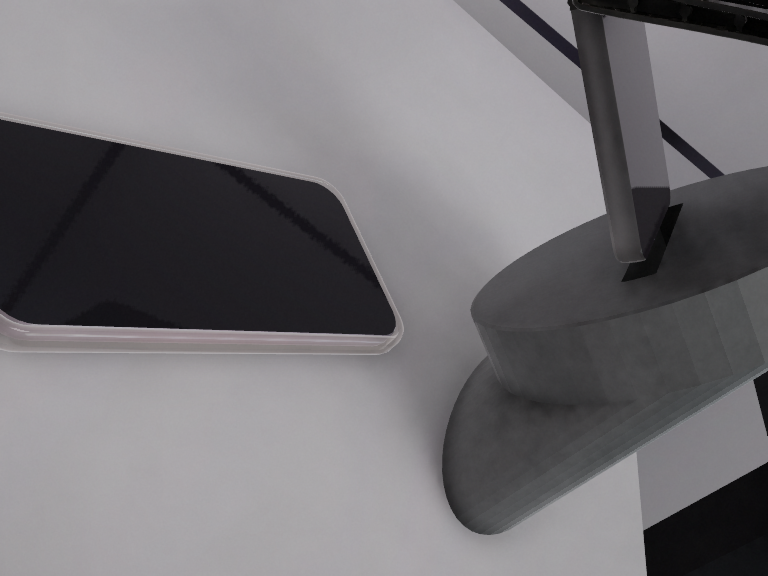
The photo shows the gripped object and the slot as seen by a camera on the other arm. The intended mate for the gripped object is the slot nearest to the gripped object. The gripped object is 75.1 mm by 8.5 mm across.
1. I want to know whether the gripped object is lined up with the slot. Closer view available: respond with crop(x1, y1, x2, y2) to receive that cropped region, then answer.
crop(338, 30, 768, 460)
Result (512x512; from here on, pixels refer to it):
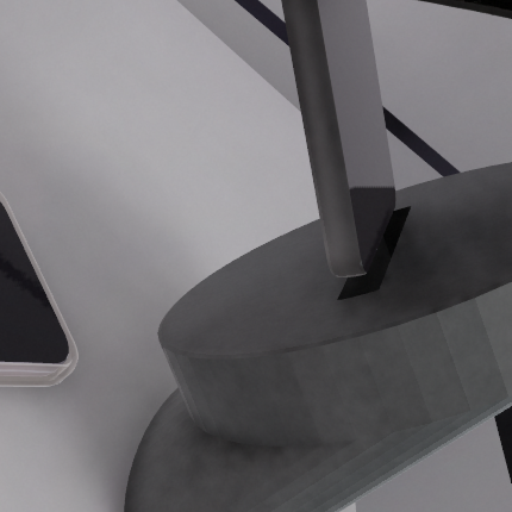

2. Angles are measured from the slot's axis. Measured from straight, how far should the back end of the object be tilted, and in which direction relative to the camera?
2°, away from the camera

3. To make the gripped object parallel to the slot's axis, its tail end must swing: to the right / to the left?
Left

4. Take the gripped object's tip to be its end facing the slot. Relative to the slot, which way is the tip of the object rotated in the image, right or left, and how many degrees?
Left, 10 degrees

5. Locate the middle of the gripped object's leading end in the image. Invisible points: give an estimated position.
[367, 240]

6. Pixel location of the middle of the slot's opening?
[377, 248]

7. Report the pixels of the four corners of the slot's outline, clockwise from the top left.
[376, 215], [411, 205], [378, 290], [336, 301]

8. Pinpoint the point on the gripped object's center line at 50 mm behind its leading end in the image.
[339, 67]

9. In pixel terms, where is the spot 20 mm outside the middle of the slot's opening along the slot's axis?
[354, 184]

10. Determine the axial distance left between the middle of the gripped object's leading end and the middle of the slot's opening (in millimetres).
3 mm

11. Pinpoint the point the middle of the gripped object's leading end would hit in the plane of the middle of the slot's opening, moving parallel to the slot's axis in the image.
[371, 250]
